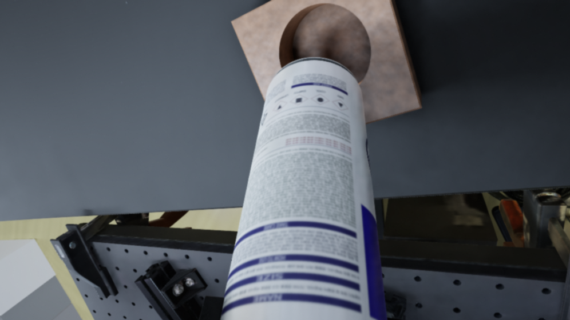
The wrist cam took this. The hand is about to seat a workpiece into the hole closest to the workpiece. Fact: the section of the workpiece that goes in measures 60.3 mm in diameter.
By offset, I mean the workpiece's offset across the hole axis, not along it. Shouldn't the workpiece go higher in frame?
Yes

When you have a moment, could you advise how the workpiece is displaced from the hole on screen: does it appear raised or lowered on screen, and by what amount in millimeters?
Lowered, 24.2 mm

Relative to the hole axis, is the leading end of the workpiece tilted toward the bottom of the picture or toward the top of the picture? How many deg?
22° up

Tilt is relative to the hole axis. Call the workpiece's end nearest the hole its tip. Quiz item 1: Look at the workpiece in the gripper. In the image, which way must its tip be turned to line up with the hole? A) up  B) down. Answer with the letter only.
B

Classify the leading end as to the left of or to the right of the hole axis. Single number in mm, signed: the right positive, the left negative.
-0.6

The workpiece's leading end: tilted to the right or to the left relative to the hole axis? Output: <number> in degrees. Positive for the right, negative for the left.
-13

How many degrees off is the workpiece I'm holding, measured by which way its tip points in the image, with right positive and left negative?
-13°

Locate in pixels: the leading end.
(313, 97)

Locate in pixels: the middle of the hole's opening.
(323, 55)

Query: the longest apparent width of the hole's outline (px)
98

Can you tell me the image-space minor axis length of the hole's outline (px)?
92

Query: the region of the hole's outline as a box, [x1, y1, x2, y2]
[279, 3, 370, 101]

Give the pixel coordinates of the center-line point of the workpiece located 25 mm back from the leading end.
(312, 123)

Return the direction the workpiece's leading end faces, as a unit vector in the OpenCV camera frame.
[0.08, -0.74, 0.67]

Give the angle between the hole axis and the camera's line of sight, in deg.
15

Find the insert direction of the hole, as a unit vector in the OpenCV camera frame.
[0.32, -0.41, 0.85]

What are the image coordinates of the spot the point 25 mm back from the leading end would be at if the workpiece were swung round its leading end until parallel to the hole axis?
(302, 108)

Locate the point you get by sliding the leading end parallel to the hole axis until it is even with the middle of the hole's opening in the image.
(320, 91)
